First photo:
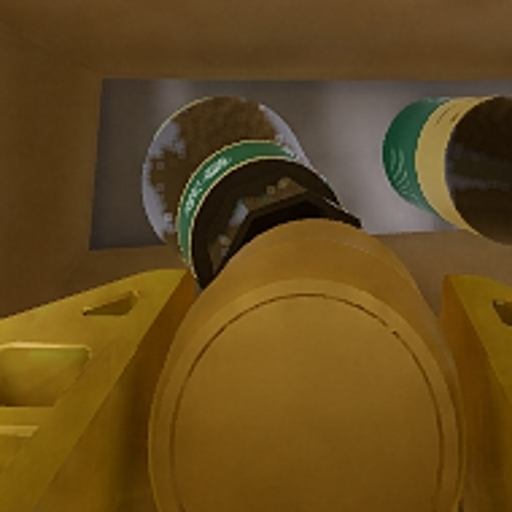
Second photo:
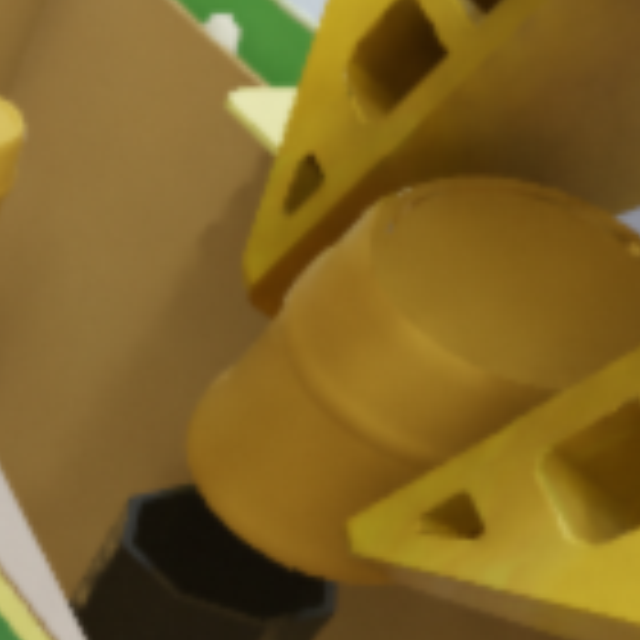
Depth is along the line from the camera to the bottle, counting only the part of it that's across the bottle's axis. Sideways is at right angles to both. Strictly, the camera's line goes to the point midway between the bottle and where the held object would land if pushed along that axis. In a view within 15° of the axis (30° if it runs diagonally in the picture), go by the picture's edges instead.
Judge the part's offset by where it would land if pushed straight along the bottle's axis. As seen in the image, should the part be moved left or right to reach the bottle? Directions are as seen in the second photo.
Left
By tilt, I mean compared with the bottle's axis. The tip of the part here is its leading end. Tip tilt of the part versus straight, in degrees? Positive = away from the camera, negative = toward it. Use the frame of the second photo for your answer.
+12°
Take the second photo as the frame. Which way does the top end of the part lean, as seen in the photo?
Right
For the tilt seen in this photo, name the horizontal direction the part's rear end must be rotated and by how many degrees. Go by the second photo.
Left, 8°
